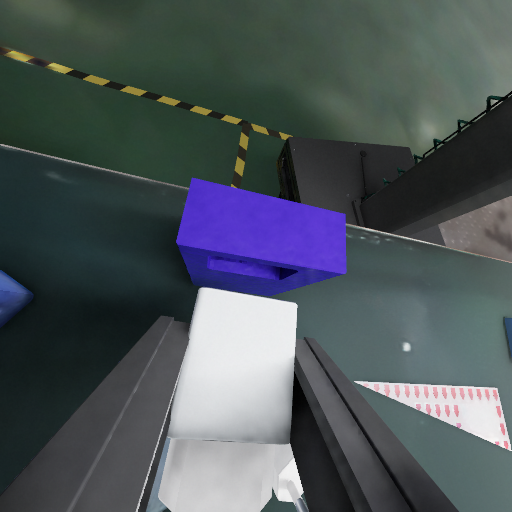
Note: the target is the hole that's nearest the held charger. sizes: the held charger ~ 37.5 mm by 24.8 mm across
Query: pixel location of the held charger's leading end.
(245, 299)
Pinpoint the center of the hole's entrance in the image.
(249, 269)
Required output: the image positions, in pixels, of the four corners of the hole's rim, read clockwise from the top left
(207, 254), (300, 270), (280, 280), (207, 268)
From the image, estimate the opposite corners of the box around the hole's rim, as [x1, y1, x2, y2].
[207, 254, 300, 280]
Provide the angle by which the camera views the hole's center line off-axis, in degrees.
76.5
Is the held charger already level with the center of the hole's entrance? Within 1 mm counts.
no
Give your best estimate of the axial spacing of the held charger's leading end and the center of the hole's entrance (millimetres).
14
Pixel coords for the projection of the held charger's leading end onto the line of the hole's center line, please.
(245, 300)
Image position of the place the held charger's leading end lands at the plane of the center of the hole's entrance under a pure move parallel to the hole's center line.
(249, 267)
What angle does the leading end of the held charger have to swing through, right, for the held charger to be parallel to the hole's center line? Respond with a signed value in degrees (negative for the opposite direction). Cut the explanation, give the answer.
-1.1
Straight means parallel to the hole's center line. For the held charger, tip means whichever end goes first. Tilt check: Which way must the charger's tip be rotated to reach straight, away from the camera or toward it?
The tip must be rotated 4.7° toward the camera.
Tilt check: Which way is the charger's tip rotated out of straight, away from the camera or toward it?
The tip is rotated 4.7° away from the camera.
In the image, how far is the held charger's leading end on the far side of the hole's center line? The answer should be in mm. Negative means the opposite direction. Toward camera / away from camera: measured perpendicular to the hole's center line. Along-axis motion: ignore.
-4
